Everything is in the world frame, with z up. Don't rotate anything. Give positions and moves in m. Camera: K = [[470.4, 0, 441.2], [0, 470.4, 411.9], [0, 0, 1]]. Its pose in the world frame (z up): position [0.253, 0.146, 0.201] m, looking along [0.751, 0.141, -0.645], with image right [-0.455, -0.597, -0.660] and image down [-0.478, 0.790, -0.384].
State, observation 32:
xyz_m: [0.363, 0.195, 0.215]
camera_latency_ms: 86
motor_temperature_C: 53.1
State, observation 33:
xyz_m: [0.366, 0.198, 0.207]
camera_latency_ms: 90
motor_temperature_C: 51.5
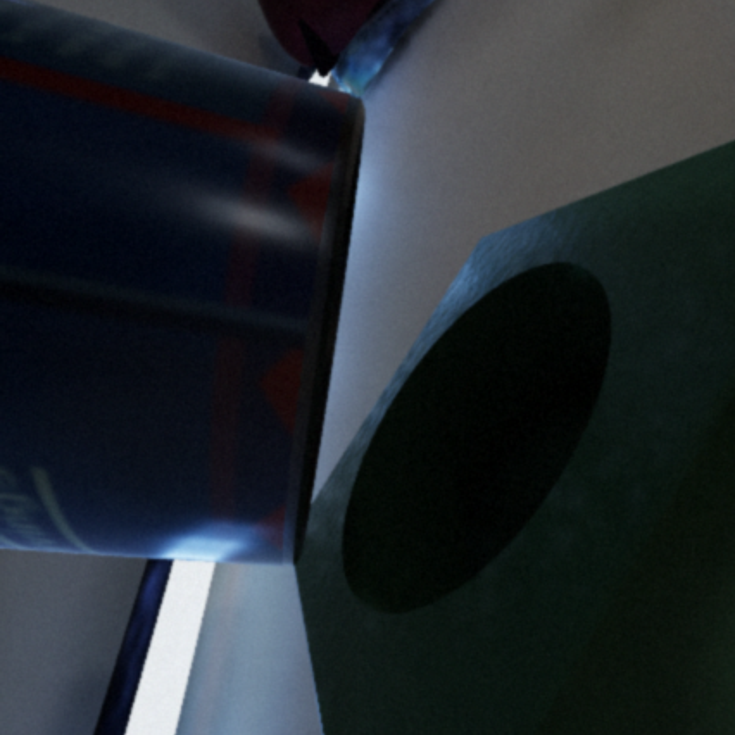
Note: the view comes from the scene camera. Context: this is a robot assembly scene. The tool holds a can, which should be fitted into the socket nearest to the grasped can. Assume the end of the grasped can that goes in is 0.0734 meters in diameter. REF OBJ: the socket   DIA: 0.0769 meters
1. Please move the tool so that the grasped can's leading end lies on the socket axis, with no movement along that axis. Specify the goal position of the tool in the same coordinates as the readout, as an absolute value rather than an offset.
[0.370, 0.198, 0.206]
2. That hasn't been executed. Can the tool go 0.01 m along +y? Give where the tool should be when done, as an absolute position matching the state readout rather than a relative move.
[0.366, 0.208, 0.207]
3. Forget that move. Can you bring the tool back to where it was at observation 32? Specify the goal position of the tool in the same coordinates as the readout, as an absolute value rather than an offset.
[0.363, 0.195, 0.215]
